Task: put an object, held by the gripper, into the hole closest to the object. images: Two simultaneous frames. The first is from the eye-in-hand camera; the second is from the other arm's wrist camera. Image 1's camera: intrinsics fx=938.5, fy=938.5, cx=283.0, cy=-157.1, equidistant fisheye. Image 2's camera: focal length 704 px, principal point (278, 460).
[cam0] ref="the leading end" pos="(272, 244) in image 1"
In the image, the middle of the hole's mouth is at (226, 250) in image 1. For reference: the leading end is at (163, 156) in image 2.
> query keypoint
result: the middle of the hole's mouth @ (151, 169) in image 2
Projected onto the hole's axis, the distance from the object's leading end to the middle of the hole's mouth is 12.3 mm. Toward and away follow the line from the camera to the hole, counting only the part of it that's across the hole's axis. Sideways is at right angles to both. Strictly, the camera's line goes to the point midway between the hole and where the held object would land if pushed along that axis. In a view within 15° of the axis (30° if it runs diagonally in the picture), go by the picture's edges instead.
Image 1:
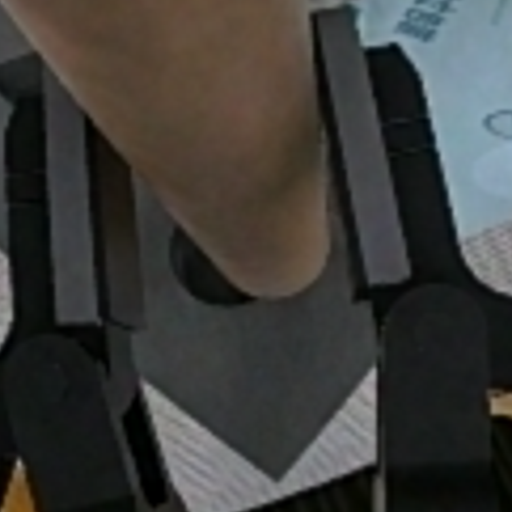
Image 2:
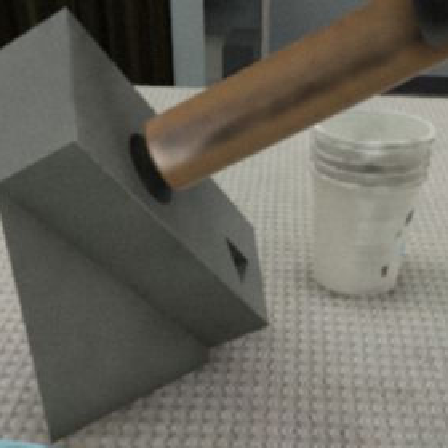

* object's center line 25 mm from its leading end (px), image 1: (264, 227)
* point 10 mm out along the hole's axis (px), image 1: (222, 245)
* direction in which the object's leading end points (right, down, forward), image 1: [0.06, 0.55, 0.83]
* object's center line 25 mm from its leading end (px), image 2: (215, 130)
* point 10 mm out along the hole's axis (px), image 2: (170, 159)
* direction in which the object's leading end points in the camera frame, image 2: [-0.89, 0.27, 0.36]
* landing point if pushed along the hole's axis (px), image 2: (138, 169)
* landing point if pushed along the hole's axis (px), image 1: (275, 251)

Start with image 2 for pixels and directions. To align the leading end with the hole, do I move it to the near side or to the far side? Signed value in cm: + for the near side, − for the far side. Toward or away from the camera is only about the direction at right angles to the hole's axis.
-1.28

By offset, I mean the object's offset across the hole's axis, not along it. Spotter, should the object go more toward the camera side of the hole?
No

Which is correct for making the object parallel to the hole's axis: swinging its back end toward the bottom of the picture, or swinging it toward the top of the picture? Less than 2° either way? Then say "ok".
ok

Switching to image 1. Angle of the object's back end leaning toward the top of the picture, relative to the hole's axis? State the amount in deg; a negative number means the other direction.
0
